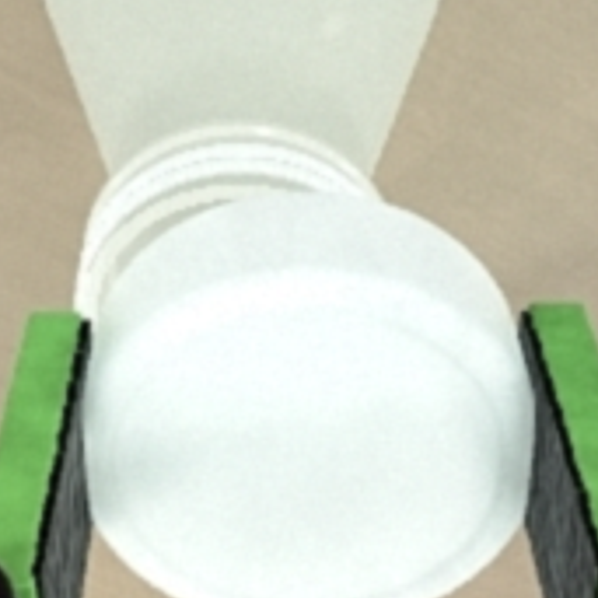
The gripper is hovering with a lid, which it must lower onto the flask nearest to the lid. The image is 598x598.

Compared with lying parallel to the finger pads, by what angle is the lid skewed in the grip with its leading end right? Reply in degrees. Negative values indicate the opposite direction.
0
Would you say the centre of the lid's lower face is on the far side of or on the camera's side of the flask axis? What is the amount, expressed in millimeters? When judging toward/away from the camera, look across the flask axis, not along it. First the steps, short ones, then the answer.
Leading end at (302, 368), flask at (241, 324)
Gap along the axis ≈ 18.6 mm
Pushed straight on, it lands at (297, 287)
Its miss has a component of 35.9 px towards the camera
Scale that way ≈ 5.89 px/mm
Offset = 35.9 / 5.89 = 6.1 mm
=> 6.1 mm to the camera's side
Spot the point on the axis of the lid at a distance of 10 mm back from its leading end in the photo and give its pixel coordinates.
(305, 422)
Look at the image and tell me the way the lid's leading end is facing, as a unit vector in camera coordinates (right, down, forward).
[0.02, -0.46, 0.89]
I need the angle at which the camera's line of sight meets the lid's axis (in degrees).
39
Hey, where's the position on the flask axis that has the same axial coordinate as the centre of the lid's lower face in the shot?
(240, 408)
